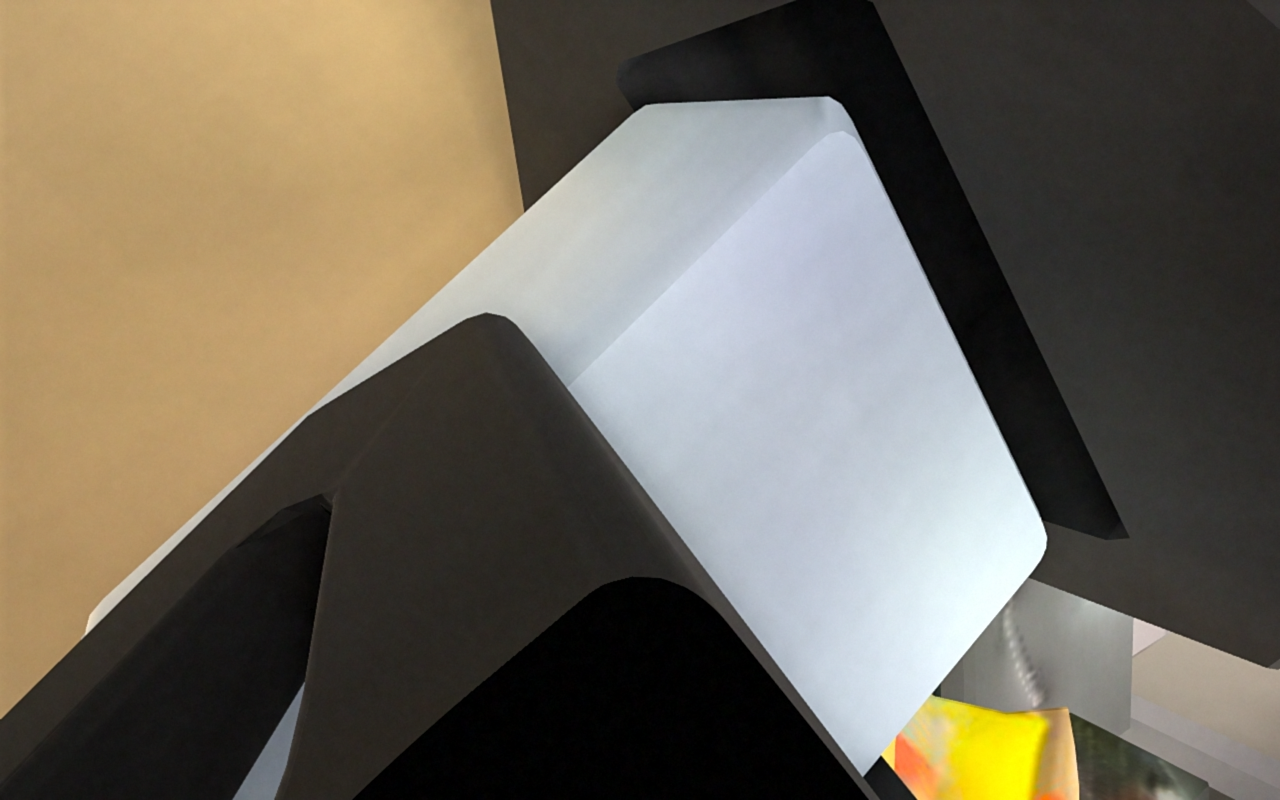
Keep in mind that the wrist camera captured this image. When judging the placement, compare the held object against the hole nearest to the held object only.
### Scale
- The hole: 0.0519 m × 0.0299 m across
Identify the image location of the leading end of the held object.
[867, 319]
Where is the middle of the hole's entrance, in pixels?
[867, 306]
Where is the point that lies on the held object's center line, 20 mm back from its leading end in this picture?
[704, 492]
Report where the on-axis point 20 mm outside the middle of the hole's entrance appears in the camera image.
[716, 481]
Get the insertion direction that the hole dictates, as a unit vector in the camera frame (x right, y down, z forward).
[0.66, -0.71, 0.26]
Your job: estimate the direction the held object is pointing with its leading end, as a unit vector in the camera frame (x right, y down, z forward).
[0.69, -0.70, 0.19]
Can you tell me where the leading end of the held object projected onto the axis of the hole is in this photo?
[860, 315]
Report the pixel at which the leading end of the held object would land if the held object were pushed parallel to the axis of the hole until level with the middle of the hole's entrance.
[874, 310]
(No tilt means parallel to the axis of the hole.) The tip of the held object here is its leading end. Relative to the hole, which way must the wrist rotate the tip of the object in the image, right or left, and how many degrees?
Left, 2.4 degrees
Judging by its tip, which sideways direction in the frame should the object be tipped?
Left
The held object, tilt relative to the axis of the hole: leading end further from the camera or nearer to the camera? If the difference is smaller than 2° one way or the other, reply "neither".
Nearer
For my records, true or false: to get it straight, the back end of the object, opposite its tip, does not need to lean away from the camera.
True
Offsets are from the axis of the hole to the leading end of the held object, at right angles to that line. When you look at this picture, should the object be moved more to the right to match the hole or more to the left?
left
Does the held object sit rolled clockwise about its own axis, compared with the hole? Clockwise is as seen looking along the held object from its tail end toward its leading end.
Yes
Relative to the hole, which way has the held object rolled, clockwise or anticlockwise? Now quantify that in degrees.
Clockwise, 4.0°
